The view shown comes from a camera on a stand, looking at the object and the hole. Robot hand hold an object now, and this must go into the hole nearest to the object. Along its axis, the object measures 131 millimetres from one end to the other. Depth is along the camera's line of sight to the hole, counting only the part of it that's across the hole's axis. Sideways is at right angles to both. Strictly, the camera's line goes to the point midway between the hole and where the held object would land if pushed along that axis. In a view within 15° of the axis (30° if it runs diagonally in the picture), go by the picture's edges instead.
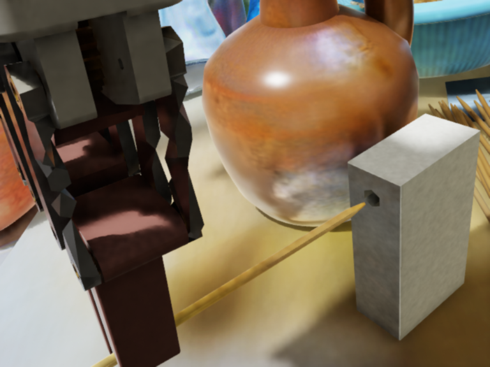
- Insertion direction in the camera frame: [0.78, -0.45, 0.43]
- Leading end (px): (364, 203)
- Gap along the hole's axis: 5.4 mm
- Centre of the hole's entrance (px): (371, 198)
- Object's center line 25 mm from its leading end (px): (320, 230)
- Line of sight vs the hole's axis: 54 deg
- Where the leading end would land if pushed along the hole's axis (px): (372, 197)

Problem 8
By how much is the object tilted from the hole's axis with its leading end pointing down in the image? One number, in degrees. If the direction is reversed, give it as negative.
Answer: +2

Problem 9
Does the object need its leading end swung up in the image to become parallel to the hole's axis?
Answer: Yes

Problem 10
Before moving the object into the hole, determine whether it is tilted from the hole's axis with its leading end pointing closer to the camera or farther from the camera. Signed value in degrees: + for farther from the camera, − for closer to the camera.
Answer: -3

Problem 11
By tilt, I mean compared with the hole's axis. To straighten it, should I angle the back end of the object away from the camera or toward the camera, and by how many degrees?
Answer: Toward the camera, 3 degrees
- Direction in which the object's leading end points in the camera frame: [0.82, -0.44, 0.38]
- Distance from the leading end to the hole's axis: 0.8 mm
